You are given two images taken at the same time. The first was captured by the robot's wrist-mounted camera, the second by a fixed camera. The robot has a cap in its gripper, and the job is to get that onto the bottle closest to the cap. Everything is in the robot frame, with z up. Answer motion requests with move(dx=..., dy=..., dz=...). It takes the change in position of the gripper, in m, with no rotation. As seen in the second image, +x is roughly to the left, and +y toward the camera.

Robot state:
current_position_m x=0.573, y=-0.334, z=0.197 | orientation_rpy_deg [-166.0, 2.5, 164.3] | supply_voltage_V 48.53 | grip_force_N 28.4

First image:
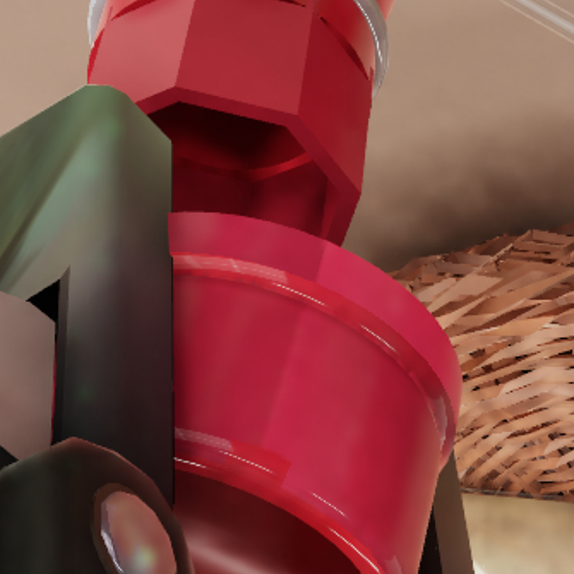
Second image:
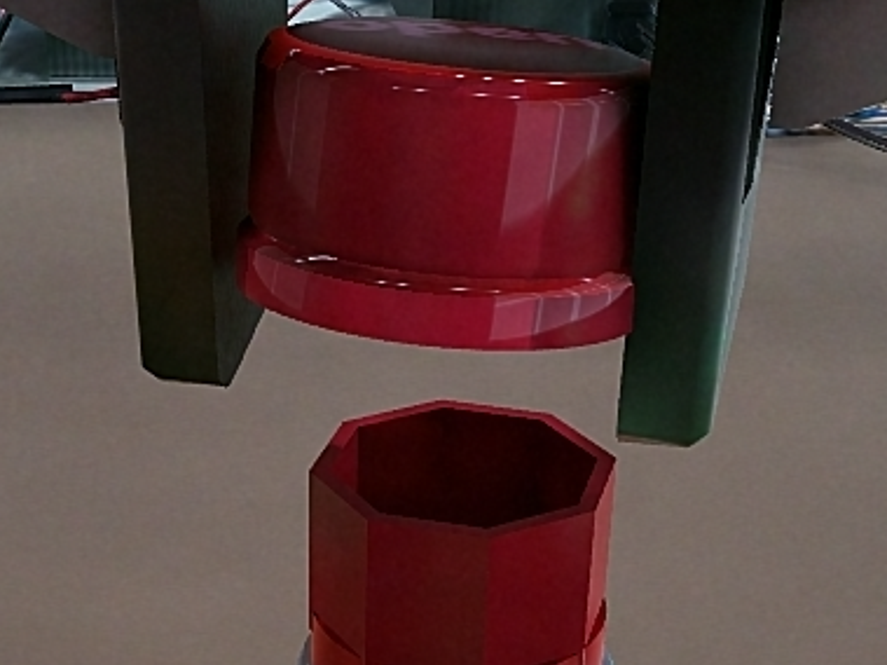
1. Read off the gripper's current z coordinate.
0.197 m
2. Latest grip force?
28.4 N
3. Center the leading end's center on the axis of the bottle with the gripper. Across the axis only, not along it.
move(dx=-0.003, dy=-0.006, dz=0.000)
